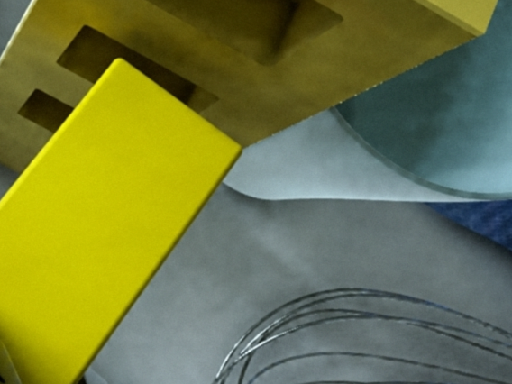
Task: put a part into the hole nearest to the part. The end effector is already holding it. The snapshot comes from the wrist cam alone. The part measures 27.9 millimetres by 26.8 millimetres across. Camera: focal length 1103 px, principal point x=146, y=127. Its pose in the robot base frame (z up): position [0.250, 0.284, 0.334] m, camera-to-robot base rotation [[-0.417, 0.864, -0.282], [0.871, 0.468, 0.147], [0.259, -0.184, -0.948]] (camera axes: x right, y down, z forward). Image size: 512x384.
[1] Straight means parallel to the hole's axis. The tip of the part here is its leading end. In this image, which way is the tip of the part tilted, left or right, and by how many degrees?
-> Right, 11.1 degrees
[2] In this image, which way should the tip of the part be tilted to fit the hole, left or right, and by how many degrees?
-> Left, 11.1 degrees
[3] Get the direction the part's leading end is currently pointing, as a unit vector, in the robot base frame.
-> [-0.98, 0.21, -0.08]
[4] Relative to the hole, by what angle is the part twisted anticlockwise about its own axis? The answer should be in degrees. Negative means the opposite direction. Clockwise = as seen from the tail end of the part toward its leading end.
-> 8.1
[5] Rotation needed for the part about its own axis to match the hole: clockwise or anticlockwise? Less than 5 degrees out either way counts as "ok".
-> clockwise
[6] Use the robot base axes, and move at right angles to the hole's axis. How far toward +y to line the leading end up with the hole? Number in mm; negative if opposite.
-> -7.5
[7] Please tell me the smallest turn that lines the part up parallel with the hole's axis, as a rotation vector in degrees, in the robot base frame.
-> [0, 4, 12]
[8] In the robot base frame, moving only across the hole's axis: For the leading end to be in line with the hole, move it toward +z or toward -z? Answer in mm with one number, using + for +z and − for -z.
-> -13.2
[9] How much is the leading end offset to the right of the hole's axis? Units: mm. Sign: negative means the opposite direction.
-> 9.3
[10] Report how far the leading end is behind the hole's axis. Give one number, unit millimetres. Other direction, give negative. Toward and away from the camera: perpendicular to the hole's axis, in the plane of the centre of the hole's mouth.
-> -11.9
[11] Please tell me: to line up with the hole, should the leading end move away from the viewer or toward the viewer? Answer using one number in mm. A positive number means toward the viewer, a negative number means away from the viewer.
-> -11.9
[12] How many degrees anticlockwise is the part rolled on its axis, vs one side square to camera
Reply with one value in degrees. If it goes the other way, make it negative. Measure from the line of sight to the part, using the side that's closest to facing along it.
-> 2.3
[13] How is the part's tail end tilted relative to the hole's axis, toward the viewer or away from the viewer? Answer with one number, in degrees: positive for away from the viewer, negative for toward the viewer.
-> -6.2
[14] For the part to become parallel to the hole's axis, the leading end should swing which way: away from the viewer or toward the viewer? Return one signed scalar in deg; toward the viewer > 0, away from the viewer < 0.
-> 6.2
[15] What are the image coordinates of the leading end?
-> x=166, y=127
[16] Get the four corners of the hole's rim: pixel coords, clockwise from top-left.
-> x=84, y=23, x=221, y=98, x=175, y=128, x=55, y=62
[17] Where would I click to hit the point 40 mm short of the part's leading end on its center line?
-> x=31, y=303
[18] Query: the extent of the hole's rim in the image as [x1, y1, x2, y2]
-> [55, 23, 221, 128]
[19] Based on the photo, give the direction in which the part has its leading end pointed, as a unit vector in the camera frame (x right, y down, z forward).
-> [0.57, -0.73, 0.38]
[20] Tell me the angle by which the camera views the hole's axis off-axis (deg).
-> 71.7 degrees
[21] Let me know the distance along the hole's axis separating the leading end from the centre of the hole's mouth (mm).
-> 9.5 mm
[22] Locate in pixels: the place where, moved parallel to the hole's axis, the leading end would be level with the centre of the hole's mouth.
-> x=187, y=82
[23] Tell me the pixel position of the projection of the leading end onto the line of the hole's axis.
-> x=112, y=122
